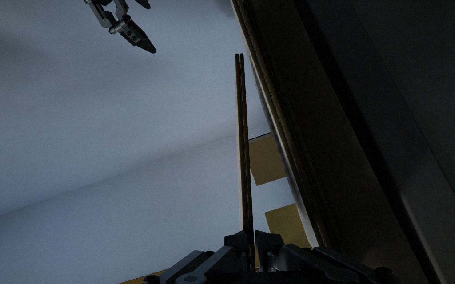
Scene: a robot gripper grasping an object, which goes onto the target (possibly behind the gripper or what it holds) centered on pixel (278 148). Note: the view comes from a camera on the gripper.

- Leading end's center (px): [246, 190]
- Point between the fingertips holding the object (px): [249, 233]
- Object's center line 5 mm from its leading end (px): [241, 190]
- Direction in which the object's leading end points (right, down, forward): [1.00, -0.04, -0.01]
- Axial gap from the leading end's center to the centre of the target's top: 43 mm
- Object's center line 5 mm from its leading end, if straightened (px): [241, 191]
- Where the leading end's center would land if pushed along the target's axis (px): [288, 176]
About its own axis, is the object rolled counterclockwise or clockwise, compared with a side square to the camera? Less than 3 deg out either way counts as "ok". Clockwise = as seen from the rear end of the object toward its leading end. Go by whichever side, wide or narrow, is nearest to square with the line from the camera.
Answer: Counterclockwise
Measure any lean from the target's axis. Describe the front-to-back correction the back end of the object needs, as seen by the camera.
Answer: Leaning away from the camera
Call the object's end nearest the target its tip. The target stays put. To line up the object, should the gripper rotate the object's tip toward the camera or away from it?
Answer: Rotate the tip 8° toward the camera.
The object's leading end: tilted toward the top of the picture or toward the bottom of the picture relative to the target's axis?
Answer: Down
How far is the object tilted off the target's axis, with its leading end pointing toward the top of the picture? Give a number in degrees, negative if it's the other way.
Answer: -16
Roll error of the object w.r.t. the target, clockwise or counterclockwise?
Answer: Counterclockwise
